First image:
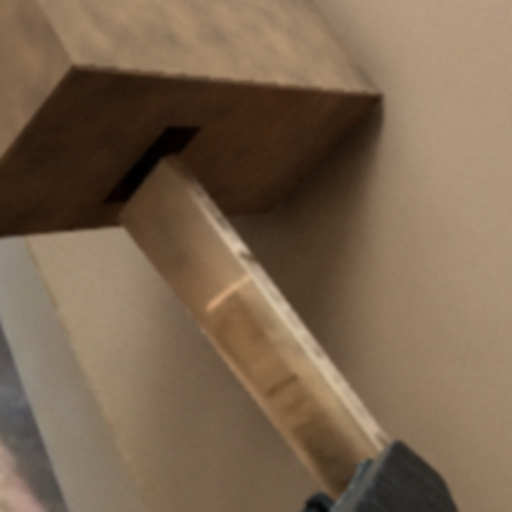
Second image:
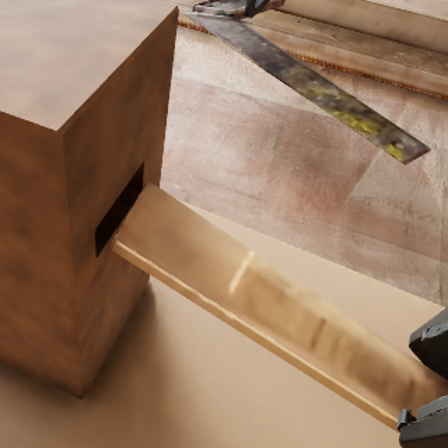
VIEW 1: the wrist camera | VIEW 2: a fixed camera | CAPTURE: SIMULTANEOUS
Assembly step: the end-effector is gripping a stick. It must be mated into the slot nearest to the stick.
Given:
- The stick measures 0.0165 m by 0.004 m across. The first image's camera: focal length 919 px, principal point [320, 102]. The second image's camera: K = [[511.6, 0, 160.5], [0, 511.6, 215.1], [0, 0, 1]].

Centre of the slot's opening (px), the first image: [151, 165]
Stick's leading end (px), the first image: [143, 180]
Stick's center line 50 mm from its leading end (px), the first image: [321, 411]
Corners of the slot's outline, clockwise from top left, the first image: [168, 125], [203, 126], [136, 201], [100, 203]
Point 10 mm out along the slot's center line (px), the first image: [178, 209]
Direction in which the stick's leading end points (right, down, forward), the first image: [-0.63, -0.76, 0.15]
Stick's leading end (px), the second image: [126, 210]
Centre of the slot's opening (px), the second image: [121, 208]
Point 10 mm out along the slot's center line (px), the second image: [166, 225]
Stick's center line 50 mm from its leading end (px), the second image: [348, 351]
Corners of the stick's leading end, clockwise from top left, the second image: [148, 179], [143, 190], [102, 244], [107, 233]
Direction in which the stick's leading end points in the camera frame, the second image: [-0.84, -0.54, 0.04]
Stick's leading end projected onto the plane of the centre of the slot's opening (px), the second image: [117, 207]
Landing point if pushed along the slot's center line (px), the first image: [138, 171]

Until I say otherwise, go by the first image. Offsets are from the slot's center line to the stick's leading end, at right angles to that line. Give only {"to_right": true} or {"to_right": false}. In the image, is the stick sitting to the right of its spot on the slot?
{"to_right": false}

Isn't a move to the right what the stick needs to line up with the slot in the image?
Yes

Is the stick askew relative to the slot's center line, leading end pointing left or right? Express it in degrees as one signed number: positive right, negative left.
-7

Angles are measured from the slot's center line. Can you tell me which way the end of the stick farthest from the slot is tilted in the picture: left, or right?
Right

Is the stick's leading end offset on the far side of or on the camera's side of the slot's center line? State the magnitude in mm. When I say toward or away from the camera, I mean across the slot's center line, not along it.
Camera's side, 0.5 mm

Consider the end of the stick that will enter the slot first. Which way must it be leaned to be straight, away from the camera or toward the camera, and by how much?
Away from the camera, 13°

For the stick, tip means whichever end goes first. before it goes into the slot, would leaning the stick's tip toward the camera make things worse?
yes

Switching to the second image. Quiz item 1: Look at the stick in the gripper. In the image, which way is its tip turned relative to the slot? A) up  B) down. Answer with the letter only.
A
